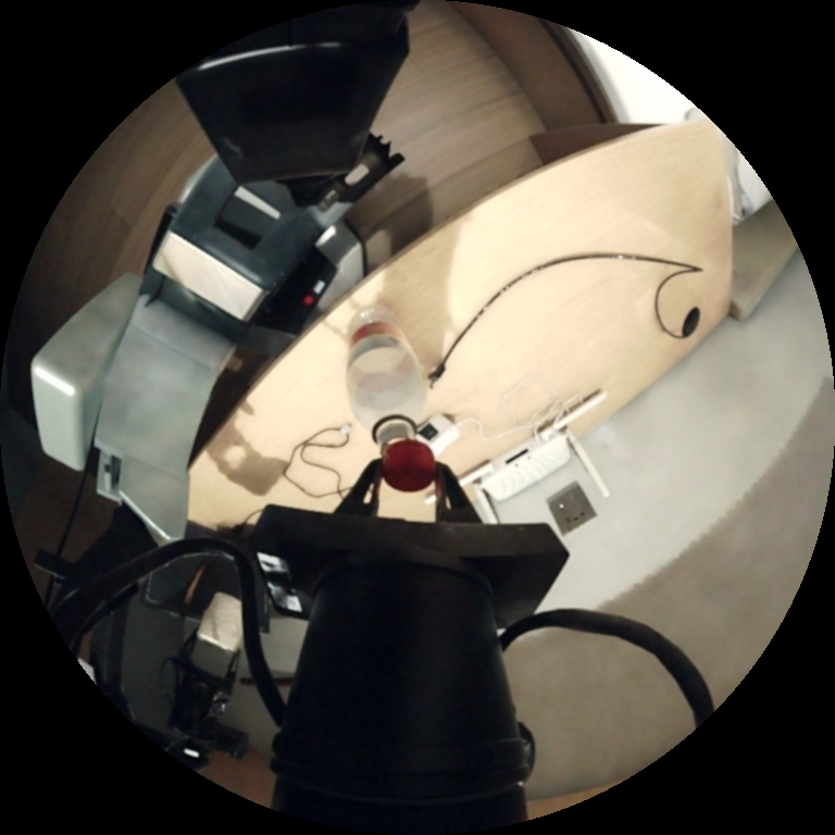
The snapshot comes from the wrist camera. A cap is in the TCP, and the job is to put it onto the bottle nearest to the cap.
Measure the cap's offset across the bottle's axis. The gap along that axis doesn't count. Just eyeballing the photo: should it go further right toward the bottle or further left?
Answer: It should go further left.
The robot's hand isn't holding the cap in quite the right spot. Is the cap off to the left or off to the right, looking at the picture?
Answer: It's off to the right.
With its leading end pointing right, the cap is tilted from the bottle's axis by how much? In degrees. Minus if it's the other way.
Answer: 12
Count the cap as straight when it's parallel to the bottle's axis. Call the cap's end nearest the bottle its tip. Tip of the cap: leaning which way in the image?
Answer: Right
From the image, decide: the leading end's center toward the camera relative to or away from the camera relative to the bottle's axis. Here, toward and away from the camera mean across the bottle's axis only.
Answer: Toward
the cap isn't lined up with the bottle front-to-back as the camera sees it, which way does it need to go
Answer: back, away from the camera
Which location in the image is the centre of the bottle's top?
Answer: (398, 449)
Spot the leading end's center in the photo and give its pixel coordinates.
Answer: (409, 457)
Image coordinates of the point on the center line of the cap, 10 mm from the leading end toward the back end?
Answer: (408, 470)
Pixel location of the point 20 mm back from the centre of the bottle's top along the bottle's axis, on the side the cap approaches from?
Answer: (403, 473)
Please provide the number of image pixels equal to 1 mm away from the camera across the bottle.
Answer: 1.0
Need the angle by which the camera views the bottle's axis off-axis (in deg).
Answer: 49 degrees
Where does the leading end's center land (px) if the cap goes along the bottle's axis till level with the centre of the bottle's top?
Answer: (404, 437)
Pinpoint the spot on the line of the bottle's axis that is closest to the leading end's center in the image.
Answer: (402, 469)
